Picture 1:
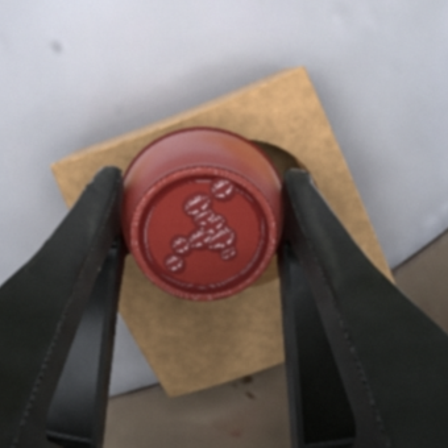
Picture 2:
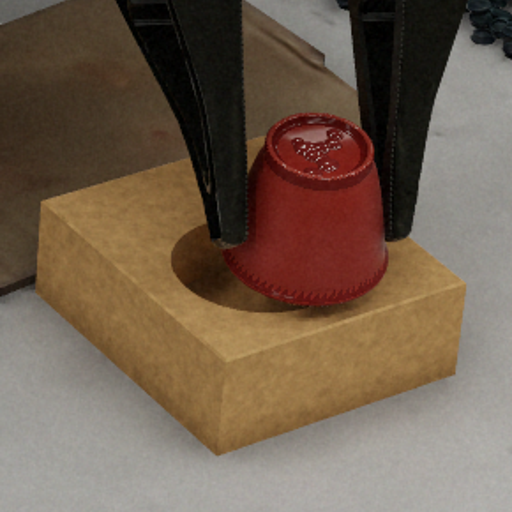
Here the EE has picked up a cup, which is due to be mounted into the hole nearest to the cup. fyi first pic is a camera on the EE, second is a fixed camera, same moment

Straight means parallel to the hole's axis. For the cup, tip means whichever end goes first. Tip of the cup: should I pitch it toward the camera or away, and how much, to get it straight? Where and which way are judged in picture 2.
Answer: Toward, 6°
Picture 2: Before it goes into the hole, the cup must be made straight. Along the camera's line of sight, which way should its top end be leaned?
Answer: Away from the camera
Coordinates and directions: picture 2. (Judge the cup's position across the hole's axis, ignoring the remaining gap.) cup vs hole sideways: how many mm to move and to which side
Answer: 10.5 mm, left
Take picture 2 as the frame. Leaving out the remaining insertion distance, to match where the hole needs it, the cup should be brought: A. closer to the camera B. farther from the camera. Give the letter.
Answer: B
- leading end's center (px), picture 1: (201, 207)
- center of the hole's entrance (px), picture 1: (241, 217)
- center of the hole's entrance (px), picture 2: (257, 264)
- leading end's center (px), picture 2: (304, 253)
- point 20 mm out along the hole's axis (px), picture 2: (264, 191)
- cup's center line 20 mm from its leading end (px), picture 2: (314, 185)
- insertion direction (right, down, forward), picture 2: [-0.12, 0.83, 0.55]
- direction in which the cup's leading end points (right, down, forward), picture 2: [-0.15, 0.76, 0.63]
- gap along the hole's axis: 5.4 mm
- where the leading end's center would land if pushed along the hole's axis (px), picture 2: (302, 272)
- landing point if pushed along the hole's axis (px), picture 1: (201, 201)
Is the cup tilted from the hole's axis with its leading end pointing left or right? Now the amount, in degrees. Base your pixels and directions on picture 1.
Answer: 1° left
